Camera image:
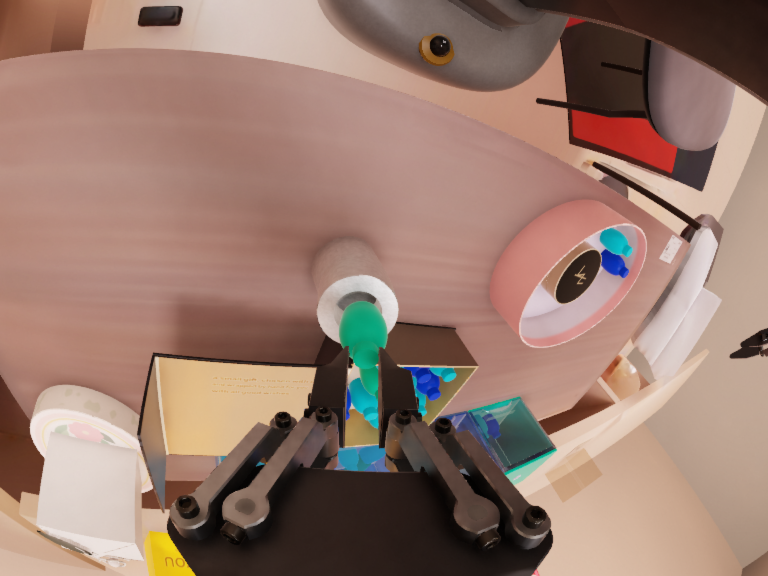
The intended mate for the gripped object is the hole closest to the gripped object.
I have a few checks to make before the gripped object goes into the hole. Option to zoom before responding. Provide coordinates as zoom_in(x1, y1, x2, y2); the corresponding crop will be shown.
zoom_in(320, 280, 420, 380)
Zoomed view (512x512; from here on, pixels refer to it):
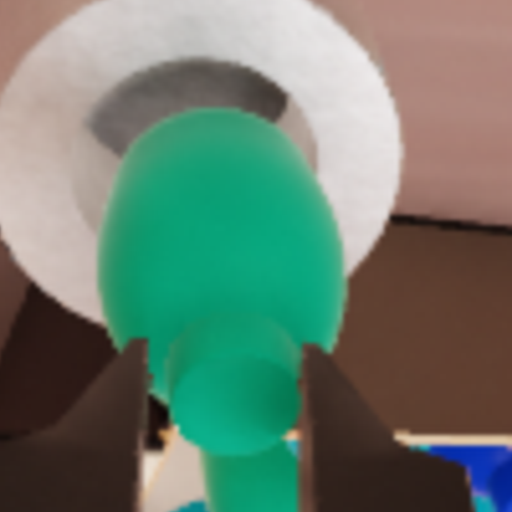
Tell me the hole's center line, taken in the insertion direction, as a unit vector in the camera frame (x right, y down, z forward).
[-0.13, -0.43, 0.89]
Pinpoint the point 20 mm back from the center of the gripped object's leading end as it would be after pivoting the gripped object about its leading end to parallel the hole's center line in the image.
(226, 285)
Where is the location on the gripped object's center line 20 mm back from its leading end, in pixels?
(222, 286)
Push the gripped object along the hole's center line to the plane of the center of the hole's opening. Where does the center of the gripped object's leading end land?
(212, 189)
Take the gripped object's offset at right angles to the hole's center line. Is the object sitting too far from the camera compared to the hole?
Yes
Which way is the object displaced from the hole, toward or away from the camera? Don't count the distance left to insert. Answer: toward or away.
away
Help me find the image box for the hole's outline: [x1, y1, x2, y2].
[68, 57, 318, 274]
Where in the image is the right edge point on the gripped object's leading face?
(311, 177)
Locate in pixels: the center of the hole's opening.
(194, 170)
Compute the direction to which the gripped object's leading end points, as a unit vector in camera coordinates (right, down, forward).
[-0.11, -0.44, 0.89]
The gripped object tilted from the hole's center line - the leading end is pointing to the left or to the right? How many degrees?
1° right
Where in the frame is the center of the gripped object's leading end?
(212, 190)
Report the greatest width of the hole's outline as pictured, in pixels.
250
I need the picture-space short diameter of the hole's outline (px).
215
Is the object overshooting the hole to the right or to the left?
right
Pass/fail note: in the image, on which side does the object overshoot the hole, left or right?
Right
